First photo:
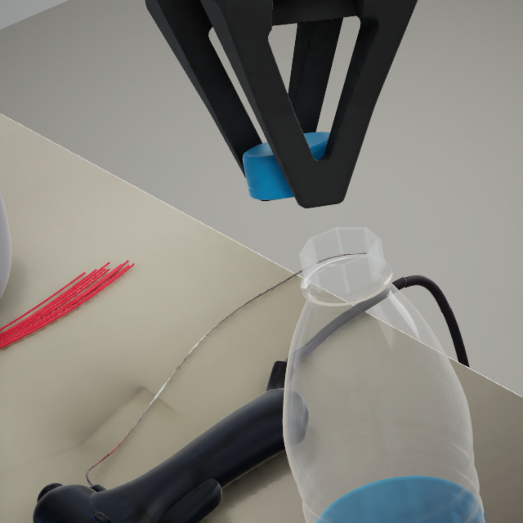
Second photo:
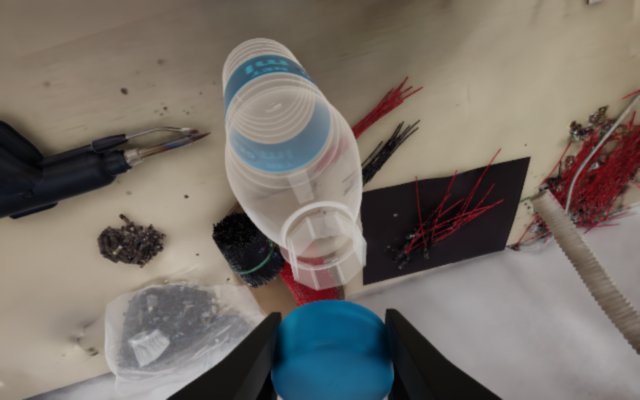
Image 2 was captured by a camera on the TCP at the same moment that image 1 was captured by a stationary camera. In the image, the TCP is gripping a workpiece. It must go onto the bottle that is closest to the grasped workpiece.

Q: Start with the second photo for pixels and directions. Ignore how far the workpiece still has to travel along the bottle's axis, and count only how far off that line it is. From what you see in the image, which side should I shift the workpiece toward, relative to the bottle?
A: The right
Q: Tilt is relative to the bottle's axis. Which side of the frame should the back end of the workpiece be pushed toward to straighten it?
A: Right
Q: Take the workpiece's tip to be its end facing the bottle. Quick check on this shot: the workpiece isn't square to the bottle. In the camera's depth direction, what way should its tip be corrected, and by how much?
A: Toward the camera, 8.0°
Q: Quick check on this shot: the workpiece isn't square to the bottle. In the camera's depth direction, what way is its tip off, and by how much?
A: Away from the camera, 8.0°
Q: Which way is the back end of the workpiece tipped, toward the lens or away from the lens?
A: Toward the lens
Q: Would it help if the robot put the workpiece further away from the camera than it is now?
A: No
